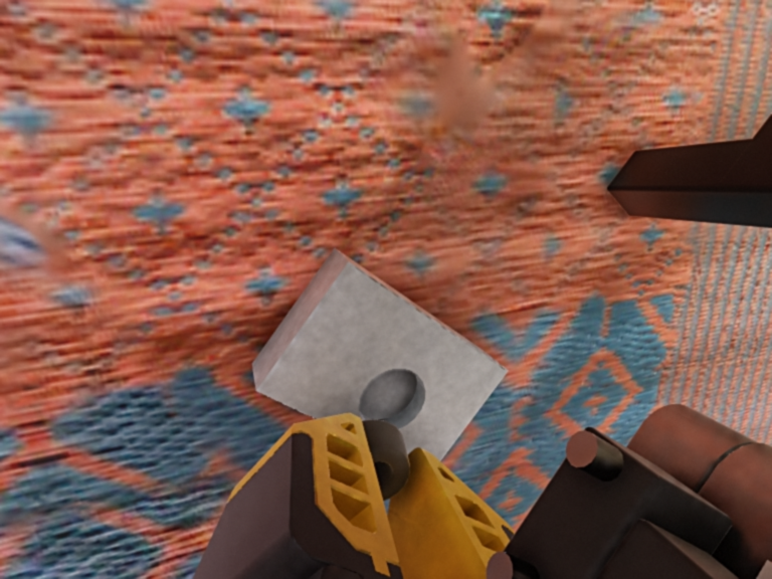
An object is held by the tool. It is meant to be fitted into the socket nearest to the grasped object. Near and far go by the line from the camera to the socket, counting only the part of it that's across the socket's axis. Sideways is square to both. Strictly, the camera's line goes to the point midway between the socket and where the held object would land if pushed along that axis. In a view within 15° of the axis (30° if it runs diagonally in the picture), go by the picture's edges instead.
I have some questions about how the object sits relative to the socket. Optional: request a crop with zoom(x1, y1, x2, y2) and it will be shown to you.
zoom(230, 319, 490, 579)
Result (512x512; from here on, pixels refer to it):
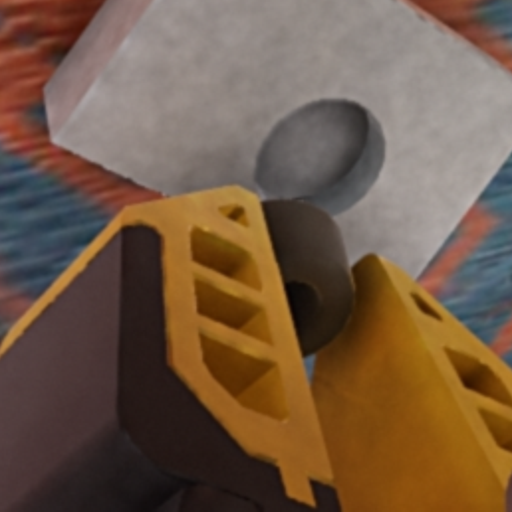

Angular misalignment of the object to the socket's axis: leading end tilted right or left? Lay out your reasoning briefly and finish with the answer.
Leading end at (272, 254)
10 mm back along its center line: (283, 295)
If it were straight, that would be at (290, 290)
The difference has a component of 8.9 px left
At about 6.17 px/mm, that's 8.9 / 6.17 = 1.4 mm
Its back end leans asin(1.4 / 10) = 8° that way, so its leading end points right
Final answer: Right

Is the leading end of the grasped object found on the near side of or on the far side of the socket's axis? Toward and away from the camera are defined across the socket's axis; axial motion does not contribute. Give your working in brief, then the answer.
Leading end at (272, 254), socket at (321, 161)
Gap along the axis ≈ 11.7 mm
Pushed straight in, it lands at (254, 216)
Its miss has a component of 11.8 px to the far side
Scale that way ≈ 4.31 px/mm
Offset = 11.8 / 4.31 = 2.7 mm
Final answer: Far side

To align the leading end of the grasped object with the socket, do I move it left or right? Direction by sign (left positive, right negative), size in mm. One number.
-15.9

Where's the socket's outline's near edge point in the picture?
(293, 109)

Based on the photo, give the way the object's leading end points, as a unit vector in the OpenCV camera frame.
[-0.21, -0.38, 0.90]

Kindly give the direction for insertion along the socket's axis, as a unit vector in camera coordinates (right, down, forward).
[-0.33, -0.30, 0.90]

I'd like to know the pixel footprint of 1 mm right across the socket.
5.3

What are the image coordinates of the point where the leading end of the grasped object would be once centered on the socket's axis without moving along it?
(344, 195)

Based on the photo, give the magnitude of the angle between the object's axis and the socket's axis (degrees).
8°
